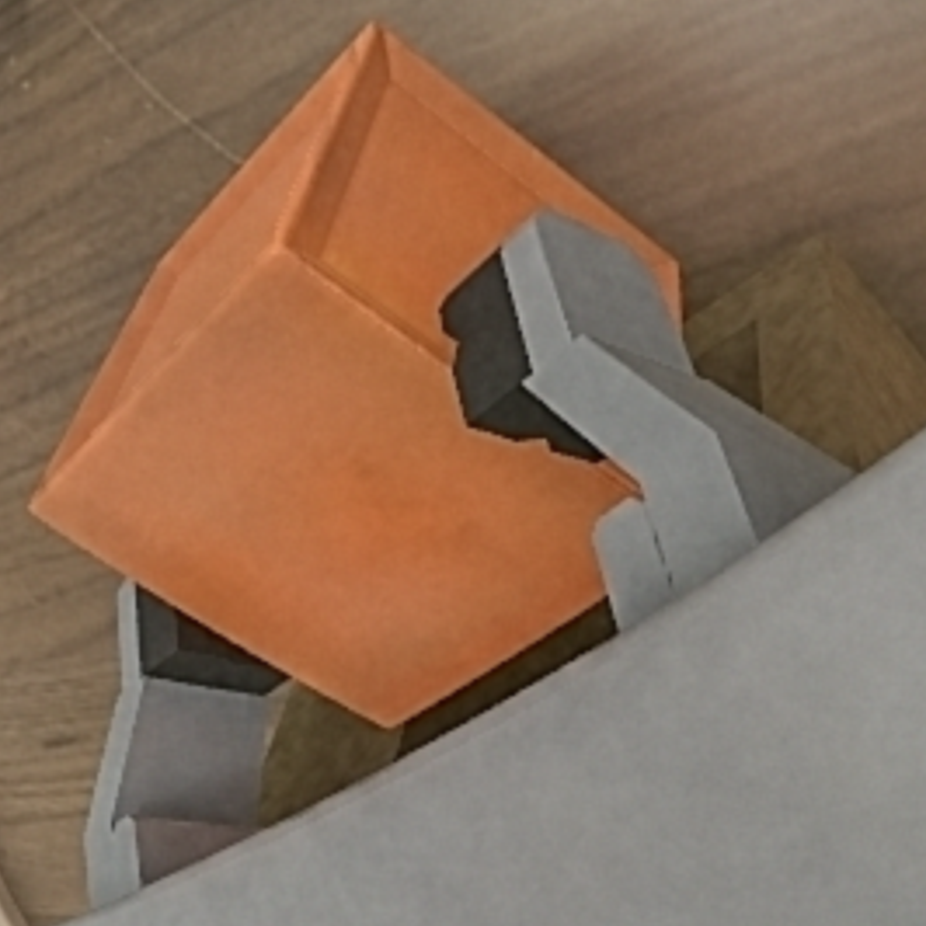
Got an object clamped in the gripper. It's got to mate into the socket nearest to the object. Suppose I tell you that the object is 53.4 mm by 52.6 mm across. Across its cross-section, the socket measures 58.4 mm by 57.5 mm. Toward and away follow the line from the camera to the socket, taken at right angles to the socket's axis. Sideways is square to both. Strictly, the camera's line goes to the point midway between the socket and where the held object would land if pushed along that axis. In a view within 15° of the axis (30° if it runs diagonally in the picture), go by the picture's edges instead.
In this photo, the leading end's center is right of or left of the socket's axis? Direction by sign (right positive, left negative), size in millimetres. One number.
0.1
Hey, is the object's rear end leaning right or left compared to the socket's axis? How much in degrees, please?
Left, 9 degrees
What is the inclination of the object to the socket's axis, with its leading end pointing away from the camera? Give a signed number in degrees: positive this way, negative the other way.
1
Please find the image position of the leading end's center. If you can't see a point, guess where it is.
(542, 494)
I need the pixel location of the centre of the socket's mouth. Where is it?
(586, 538)
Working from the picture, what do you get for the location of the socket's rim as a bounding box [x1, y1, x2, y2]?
[392, 318, 771, 770]
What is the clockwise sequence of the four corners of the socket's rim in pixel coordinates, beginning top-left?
(465, 498), (756, 318), (771, 594), (392, 770)
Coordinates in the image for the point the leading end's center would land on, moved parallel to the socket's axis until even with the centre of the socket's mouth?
(593, 543)
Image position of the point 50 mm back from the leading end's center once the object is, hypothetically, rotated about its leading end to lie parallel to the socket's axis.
(271, 224)
